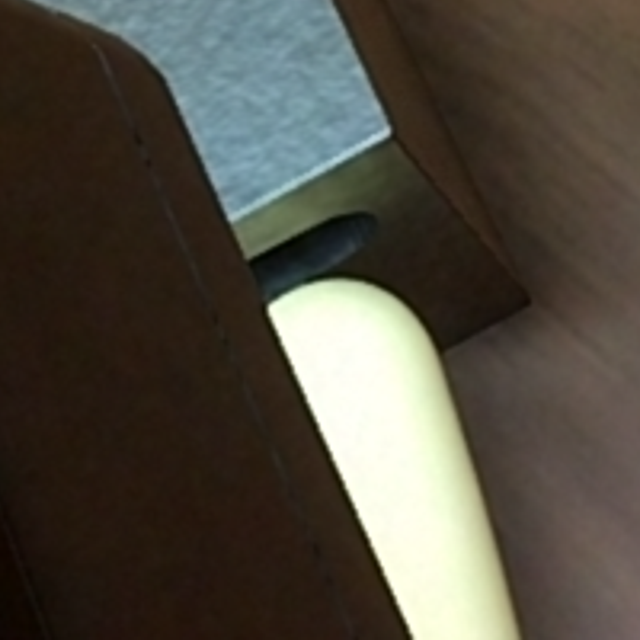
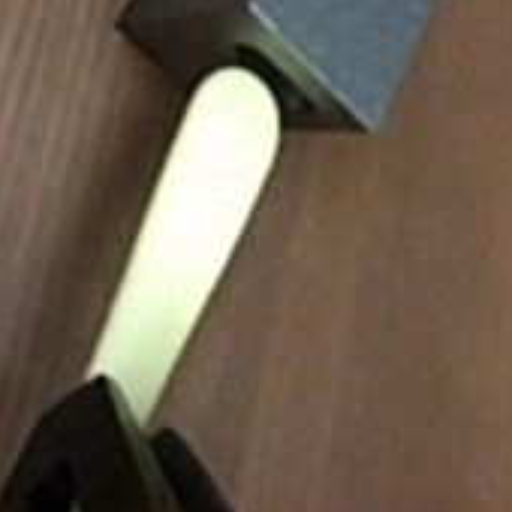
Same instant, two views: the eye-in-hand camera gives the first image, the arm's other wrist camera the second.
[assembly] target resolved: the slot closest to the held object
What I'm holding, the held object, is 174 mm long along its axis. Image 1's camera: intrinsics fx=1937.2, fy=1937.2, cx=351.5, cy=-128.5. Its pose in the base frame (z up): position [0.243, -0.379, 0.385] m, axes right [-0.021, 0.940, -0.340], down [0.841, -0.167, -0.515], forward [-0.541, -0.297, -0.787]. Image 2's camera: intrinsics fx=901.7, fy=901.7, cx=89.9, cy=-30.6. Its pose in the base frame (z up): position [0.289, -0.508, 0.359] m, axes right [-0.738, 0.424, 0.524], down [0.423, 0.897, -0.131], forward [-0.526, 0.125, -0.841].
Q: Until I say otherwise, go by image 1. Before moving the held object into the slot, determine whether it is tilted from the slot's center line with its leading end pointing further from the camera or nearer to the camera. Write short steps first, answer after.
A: If it were straight, the held object would be seen about 63° from end-on
It's seen about 54° from end-on
Its tail end leans 63 - 54 = 9° nearer to the camera, so its leading end points further from the camera
Final answer: Further

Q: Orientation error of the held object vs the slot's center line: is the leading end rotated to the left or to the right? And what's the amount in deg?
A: Right, 3°

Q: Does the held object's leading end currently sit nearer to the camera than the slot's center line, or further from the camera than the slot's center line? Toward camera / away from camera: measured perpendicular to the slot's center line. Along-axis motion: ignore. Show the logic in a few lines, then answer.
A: Image 1: leading end at [296, 298], slot at [271, 274]
Image 2: leading end at [252, 80], slot at [274, 79]
Let g be the gap along the axis, d the offset away from image 1's camera, and s the offset to the right in image 1
s ≈ 1.4 mm
In image 1 it looks 3.2 mm out along the axis: 0.88 g + 0.47 d = 3.2
In image 2 it looks -3.8 mm across the axis (right is positive): -0.75 d + 0.67 s = -3.8
Solving: g = 0.3 mm, d = 6.3 mm
Final answer: Further
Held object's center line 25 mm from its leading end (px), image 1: [367, 515]
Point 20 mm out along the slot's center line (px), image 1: [342, 458]
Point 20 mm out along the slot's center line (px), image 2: [231, 160]
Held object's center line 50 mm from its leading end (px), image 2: [161, 295]
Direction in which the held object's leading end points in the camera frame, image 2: [0.43, -0.70, 0.57]
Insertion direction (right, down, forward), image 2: [0.51, -0.74, 0.43]
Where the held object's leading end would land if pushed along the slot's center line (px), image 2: [253, 80]
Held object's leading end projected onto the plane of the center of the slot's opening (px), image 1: [296, 297]
